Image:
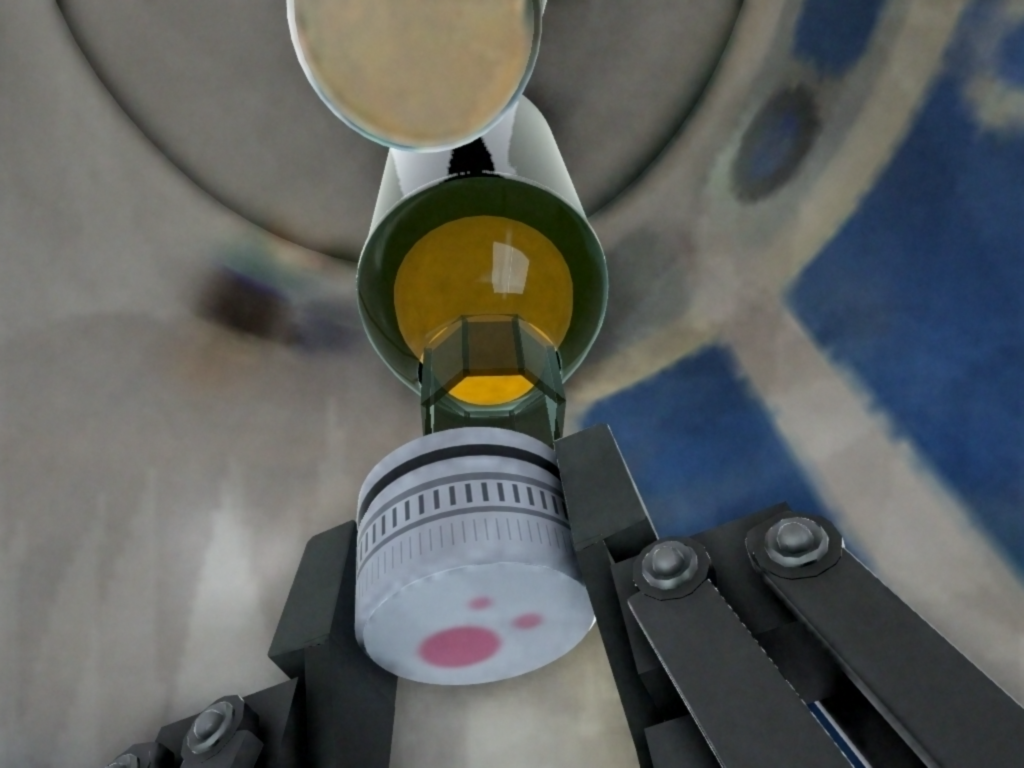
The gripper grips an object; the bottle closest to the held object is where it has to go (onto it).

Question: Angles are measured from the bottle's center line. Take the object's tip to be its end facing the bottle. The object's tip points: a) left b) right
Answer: a
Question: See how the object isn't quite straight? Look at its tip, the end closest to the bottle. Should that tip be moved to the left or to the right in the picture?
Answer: Right
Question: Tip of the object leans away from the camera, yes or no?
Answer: No
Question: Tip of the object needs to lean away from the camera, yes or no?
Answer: Yes
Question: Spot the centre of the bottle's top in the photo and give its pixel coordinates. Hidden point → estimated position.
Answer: [494, 425]
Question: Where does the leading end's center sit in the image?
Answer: [467, 503]
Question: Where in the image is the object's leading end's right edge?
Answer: [572, 491]
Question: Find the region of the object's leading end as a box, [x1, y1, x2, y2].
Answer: [357, 426, 572, 565]
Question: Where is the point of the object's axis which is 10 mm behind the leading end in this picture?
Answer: [474, 566]
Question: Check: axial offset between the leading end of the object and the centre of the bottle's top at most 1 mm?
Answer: no
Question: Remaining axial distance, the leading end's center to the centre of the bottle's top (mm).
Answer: 16 mm
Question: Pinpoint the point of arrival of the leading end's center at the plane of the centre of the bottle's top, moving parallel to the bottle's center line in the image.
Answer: [466, 425]
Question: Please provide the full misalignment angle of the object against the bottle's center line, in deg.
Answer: 5
